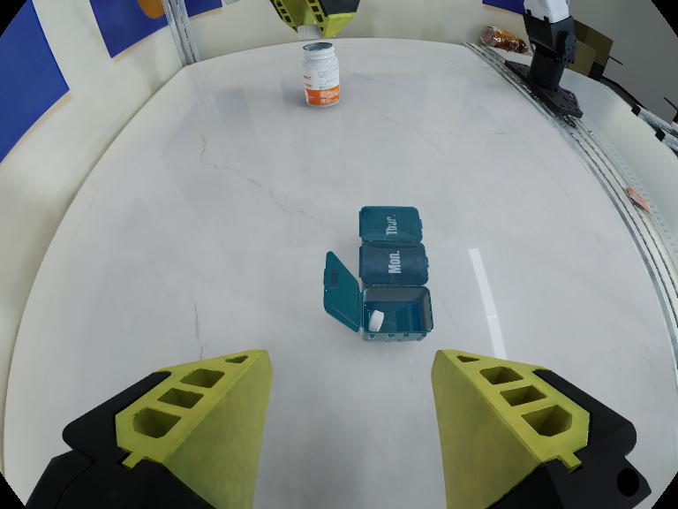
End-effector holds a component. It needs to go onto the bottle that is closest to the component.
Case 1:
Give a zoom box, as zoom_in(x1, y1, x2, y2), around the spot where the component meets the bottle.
zoom_in(250, 0, 350, 100)
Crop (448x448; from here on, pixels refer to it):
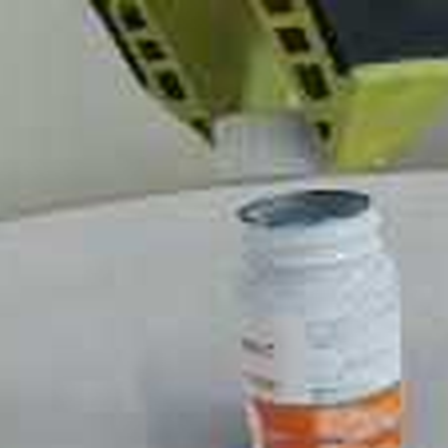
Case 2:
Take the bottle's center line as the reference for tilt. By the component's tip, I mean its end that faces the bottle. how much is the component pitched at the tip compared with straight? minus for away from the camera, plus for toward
+6°
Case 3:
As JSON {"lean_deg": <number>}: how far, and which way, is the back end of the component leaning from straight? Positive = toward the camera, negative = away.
{"lean_deg": -6}
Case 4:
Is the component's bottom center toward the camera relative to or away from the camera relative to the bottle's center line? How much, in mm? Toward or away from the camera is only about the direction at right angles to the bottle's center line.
Hard to tell from this view: probably between 3.0 mm toward and 16.0 mm away. I'd look again from closer, or from another side.
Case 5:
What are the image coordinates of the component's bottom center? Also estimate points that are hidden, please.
x=302, y=164
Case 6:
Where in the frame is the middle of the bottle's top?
x=306, y=205
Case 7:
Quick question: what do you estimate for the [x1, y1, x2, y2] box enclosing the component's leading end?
[219, 154, 385, 177]
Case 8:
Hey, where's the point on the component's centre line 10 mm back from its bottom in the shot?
x=298, y=129
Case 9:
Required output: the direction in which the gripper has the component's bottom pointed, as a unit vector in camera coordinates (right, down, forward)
[0.05, 0.62, 0.78]
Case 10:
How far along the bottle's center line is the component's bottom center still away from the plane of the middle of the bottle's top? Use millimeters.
11.7 mm
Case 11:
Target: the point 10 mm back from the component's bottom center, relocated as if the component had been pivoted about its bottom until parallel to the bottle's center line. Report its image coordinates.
x=298, y=129
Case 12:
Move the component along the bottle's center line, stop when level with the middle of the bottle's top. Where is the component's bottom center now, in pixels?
x=305, y=205
